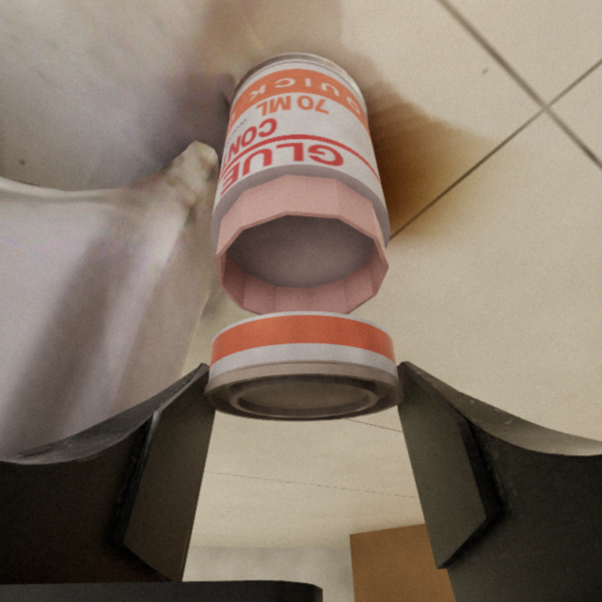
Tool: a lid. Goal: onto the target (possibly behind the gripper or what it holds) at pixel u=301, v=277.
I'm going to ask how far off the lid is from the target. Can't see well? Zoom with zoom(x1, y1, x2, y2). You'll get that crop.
zoom(130, 160, 460, 490)
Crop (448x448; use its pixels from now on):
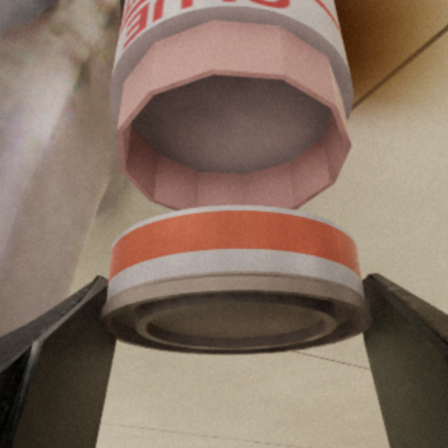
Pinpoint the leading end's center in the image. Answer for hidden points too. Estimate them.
[235, 258]
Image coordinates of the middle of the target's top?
[233, 159]
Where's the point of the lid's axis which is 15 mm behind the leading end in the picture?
[236, 311]
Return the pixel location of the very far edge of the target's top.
[234, 222]
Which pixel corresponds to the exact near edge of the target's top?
[231, 68]
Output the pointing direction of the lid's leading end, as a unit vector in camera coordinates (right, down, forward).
[-0.02, -0.88, 0.47]
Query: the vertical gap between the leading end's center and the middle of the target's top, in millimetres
16
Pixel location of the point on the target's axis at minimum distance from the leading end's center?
[234, 211]
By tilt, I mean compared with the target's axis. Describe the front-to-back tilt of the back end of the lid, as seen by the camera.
Leaning away from the camera
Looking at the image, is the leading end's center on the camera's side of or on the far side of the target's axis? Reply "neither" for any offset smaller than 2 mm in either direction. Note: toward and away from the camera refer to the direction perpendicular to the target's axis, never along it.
Far side
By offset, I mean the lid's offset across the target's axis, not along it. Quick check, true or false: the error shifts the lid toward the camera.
False
